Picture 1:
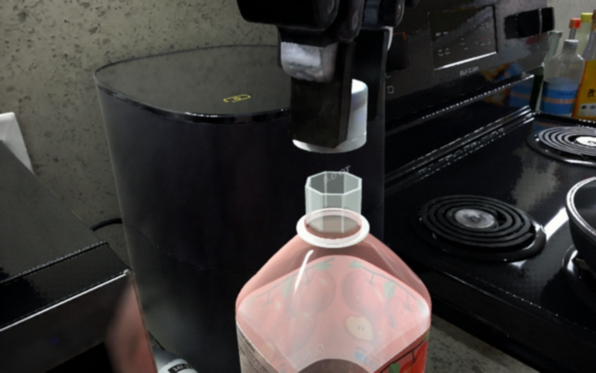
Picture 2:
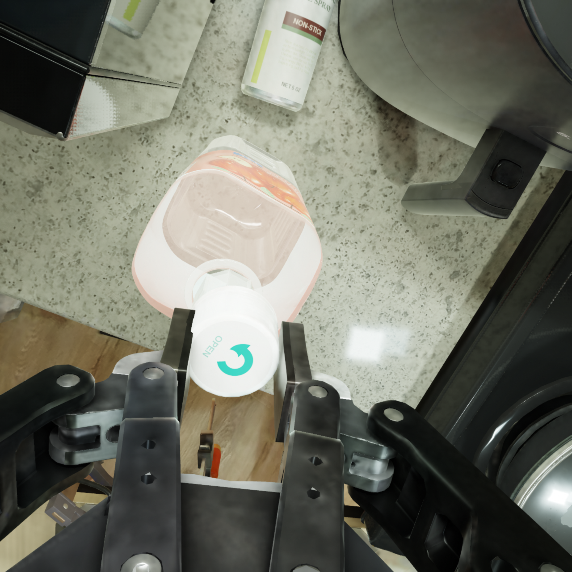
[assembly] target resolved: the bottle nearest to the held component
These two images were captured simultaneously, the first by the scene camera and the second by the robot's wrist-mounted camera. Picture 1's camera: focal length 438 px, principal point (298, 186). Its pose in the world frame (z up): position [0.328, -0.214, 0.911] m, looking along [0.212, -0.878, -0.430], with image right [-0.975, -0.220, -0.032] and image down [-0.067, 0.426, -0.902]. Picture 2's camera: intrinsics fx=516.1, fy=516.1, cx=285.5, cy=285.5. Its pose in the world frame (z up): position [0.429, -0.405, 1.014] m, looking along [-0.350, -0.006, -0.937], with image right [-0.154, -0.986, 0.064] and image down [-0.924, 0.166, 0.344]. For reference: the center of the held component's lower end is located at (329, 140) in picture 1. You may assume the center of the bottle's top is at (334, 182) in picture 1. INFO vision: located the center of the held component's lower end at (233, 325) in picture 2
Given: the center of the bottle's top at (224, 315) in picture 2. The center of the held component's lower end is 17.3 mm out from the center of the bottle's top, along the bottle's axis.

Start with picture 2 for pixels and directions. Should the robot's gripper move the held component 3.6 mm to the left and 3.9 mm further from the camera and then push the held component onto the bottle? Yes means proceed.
Yes. It's already straight, so go ahead.
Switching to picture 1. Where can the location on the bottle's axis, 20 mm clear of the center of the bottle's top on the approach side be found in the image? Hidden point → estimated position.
(334, 137)
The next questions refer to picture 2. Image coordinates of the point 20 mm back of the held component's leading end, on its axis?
(231, 352)
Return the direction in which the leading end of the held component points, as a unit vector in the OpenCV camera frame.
[-0.06, -0.36, 0.93]
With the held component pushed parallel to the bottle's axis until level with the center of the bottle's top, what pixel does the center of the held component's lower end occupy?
(234, 306)
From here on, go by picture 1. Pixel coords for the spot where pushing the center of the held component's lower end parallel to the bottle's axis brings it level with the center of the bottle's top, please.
(329, 177)
